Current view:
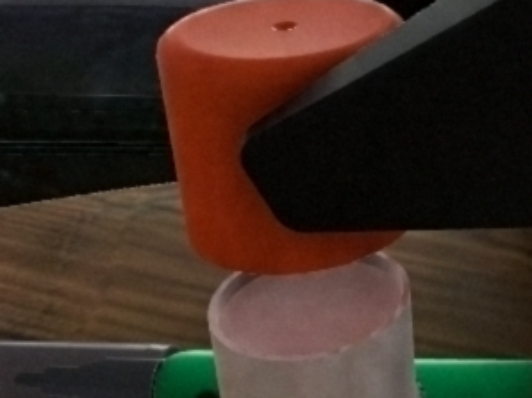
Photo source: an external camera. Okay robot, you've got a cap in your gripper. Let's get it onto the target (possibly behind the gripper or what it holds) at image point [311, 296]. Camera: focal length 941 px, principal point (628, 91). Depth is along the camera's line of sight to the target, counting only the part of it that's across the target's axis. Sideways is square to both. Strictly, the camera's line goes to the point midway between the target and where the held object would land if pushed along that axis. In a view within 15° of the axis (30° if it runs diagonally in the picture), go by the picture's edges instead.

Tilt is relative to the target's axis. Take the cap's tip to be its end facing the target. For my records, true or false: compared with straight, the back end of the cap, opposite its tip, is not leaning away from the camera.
False

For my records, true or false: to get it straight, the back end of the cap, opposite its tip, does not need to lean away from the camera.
True

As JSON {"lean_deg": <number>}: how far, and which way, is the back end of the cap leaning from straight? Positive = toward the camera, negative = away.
{"lean_deg": -2.0}

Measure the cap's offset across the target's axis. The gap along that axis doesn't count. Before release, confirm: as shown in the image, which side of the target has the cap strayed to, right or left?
Right

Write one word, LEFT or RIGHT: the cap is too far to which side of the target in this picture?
RIGHT

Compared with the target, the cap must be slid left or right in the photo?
Left

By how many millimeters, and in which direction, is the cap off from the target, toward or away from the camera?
1.9 mm away from the camera

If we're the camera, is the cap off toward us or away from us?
away from us
